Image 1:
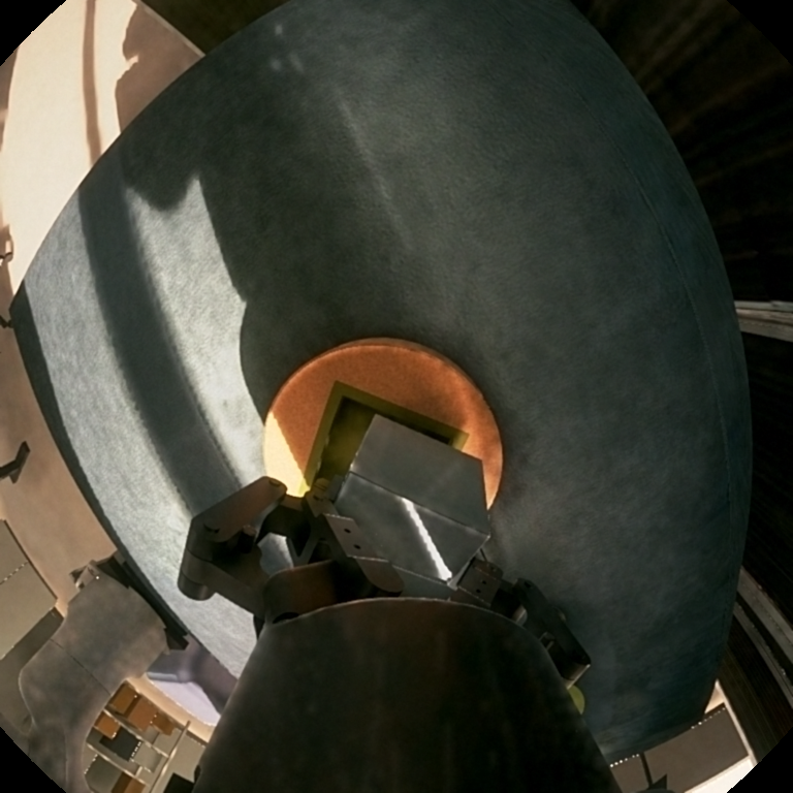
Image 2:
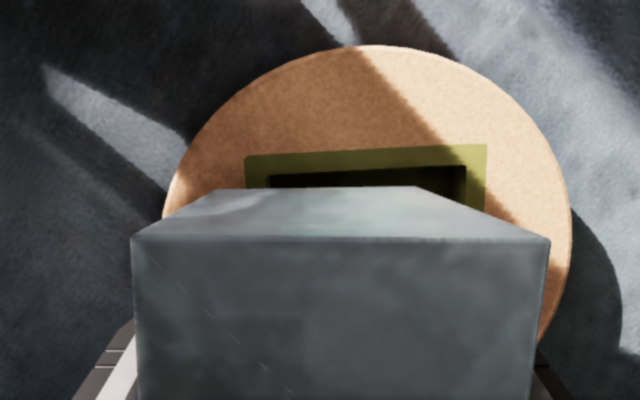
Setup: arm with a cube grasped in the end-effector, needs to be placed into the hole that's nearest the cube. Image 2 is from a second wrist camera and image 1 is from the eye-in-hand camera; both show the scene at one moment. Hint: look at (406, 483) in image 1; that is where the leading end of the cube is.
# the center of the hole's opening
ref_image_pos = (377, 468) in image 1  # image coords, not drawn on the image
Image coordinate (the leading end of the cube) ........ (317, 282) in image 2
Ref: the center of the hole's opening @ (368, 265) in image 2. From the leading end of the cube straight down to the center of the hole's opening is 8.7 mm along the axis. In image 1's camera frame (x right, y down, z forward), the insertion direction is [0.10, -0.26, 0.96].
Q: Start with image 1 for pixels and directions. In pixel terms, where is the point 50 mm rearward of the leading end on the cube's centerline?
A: (398, 533)
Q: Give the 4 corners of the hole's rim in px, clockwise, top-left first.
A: (342, 394), (454, 440), (408, 530), (309, 490)
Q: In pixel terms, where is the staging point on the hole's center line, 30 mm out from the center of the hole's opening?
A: (369, 491)
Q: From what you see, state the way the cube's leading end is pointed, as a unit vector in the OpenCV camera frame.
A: [0.10, -0.28, 0.95]
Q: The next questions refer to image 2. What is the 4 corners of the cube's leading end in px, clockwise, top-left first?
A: (214, 188), (416, 185), (409, 367), (226, 371)
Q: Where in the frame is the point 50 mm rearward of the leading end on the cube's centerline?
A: (319, 375)
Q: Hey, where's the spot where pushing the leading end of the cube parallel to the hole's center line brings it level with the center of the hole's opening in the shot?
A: (316, 272)
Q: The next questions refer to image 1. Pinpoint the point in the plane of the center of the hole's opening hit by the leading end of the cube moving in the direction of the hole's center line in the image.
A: (407, 477)
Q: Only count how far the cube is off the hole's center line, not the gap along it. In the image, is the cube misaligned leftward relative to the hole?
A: No
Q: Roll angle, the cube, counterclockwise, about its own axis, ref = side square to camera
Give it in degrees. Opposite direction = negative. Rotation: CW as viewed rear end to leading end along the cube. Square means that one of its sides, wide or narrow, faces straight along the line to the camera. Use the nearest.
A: -17
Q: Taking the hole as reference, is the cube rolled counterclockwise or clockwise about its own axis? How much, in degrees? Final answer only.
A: clockwise, 2 deg
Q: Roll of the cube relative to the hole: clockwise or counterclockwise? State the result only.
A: clockwise
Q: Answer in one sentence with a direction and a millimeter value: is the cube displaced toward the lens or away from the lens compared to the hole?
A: It is displaced 1.3 mm away from the lens.
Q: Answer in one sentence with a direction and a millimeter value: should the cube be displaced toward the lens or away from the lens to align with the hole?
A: It should be displaced 1.3 mm toward the lens.
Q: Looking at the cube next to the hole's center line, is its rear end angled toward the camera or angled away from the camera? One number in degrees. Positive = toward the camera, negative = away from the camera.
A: -1
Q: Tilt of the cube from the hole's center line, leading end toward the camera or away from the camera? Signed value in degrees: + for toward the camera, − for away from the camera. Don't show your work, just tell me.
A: +1
